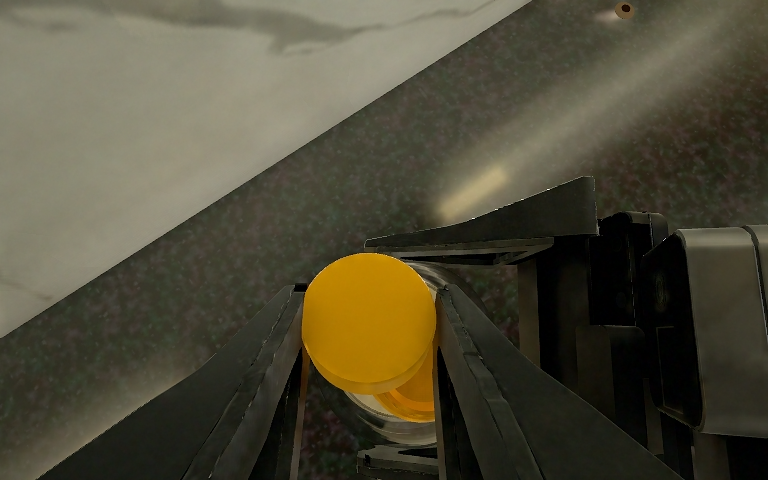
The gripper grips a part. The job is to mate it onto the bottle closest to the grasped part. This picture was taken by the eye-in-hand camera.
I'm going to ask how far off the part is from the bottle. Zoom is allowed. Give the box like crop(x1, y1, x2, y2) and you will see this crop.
crop(180, 110, 550, 480)
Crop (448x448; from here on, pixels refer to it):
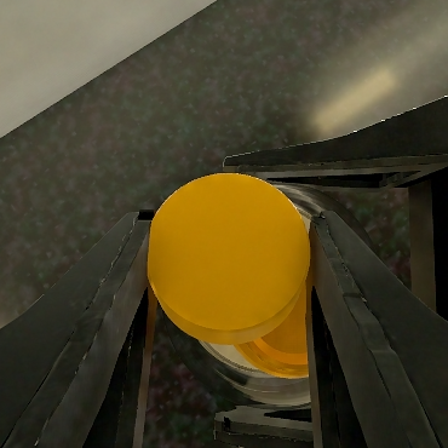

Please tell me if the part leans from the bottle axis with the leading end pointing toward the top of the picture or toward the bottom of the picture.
Down

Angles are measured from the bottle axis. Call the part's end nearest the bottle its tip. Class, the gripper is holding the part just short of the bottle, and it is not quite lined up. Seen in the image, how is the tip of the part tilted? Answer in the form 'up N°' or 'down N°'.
down 15°

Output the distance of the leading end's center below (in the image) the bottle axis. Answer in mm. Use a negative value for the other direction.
-7.9

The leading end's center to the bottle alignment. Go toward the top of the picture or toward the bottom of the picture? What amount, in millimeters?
Down, 7.9 mm

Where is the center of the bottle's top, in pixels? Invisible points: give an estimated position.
x=297, y=306

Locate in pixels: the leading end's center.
x=228, y=265

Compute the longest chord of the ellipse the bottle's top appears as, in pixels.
131 px

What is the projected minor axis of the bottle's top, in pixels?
124 px

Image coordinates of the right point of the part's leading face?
x=303, y=265

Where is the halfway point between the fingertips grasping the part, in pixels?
x=231, y=237

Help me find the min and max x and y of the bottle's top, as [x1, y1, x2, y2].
[235, 243, 360, 373]

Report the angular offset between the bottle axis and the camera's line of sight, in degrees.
7 degrees

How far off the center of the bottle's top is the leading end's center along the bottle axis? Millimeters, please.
Unclear when looking along the axis: roughly 0 to 11 mm. A look from the side would help.

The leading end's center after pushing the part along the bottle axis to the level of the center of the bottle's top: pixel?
x=228, y=266
